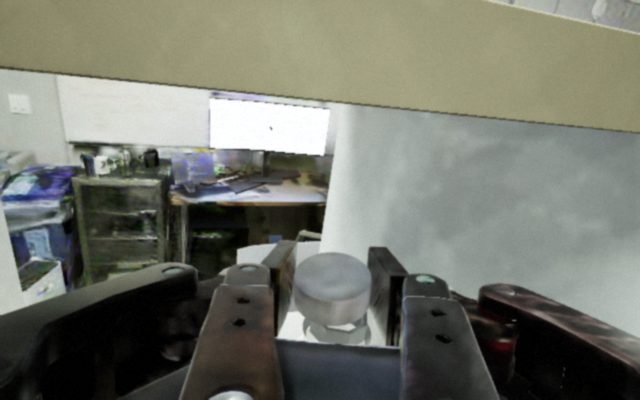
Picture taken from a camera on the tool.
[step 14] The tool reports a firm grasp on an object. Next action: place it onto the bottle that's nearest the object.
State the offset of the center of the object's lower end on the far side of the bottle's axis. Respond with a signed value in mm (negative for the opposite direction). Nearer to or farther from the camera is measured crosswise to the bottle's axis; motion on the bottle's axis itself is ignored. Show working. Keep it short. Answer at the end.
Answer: Lower end at (331,298), bottle at (339,312)
Gap along the axis ≈ 7.9 mm
Pushed straight on, it lands at (329,315)
Its miss has a component of 4.8 px closer to the camera
Scale that way ≈ 1.73 px/mm
Offset = 4.8 / 1.73 = 2.8 mm
Answer: -2.8

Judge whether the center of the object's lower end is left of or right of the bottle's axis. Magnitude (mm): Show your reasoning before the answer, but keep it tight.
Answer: Lower end at (331,298), bottle at (339,312)
Gap along the axis ≈ 7.9 mm
Pushed straight on, it lands at (329,315)
Its miss has a component of 10.2 px left
Scale that way ≈ 2.64 px/mm
Offset = 10.2 / 2.64 = 3.9 mm
Answer: 3.9 mm left

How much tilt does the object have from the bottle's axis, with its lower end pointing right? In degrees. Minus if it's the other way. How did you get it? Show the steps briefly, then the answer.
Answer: Lower end at (331,298)
10 mm back along its center line: (332,276)
If it were straight, that would be at (335,275)
The difference has a component of 2.9 px left
At about 2.81 px/mm, that's 2.9 / 2.81 = 1.0 mm
Its rear end leans asin(1.0 / 10) = 6° that way, so its lower end points right
Answer: 6

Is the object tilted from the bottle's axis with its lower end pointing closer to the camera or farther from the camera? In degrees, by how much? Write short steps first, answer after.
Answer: Lower end at (331,298)
10 mm back along its center line: (332,276)
If it were straight, that would be at (335,275)
The difference has a component of 1.5 px closer to the camera
At about 1.57 px/mm, that's 1.5 / 1.57 = 1.0 mm
Its rear end leans asin(1.0 / 10) = 6° that way, so its lower end points farther from the camera
Answer: 6° farther

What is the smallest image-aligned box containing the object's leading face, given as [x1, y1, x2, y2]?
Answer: [294, 274, 369, 326]

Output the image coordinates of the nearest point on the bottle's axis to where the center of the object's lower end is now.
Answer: (343,295)
